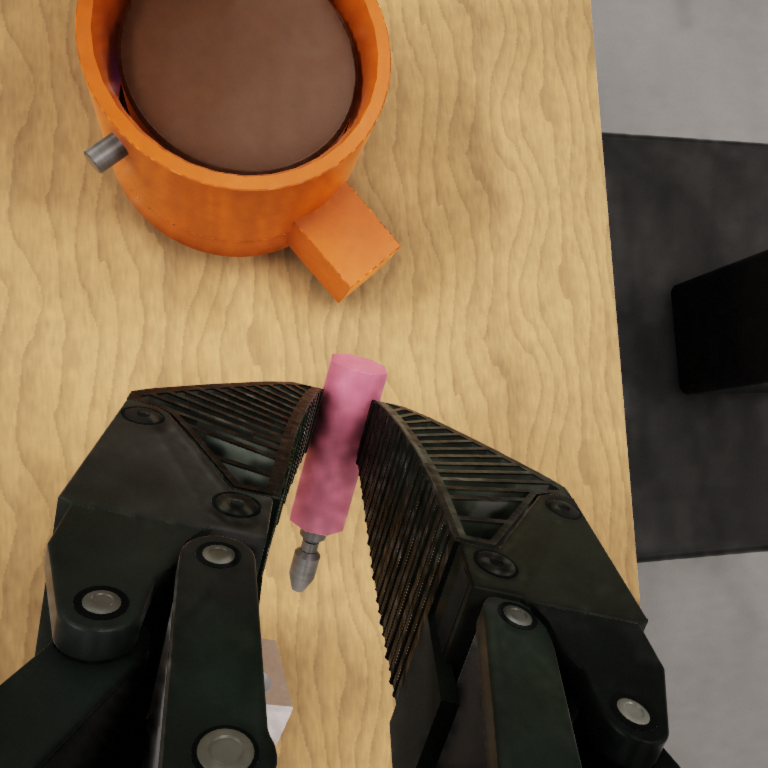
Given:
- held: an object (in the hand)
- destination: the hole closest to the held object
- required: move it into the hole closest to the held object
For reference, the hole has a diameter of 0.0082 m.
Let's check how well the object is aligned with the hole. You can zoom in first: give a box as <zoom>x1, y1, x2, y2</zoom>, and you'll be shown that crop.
<zoom>120, 420, 460, 760</zoom>
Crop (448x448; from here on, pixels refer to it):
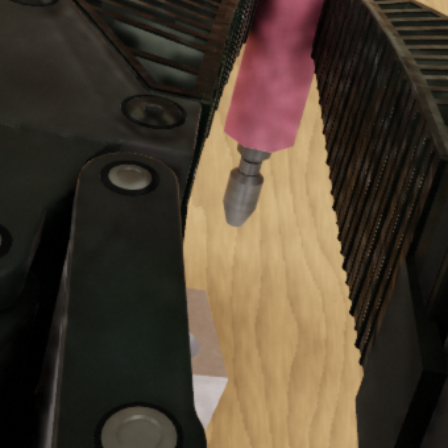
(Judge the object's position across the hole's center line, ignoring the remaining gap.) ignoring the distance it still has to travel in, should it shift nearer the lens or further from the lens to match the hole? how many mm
further from the lens, 2 mm
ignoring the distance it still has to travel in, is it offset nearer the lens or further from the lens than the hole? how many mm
nearer the lens, 2 mm
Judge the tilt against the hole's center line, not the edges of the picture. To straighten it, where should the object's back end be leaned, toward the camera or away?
It should be leaned away from the camera.
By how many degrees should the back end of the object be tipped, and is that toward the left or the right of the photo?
7°, toward the right.
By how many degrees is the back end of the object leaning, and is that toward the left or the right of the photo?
7°, toward the left.
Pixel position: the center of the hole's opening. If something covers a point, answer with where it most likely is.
(178, 342)
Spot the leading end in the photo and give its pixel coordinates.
(234, 222)
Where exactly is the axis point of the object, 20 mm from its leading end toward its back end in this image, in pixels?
(261, 122)
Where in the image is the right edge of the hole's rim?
(198, 351)
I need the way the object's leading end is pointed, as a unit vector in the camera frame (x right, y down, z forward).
[-0.26, 0.93, 0.27]
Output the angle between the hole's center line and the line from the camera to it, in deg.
52
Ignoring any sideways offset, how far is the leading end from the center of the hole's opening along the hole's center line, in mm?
28 mm
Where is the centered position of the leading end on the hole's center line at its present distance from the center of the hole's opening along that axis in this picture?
(233, 215)
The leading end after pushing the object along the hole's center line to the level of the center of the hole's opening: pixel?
(178, 351)
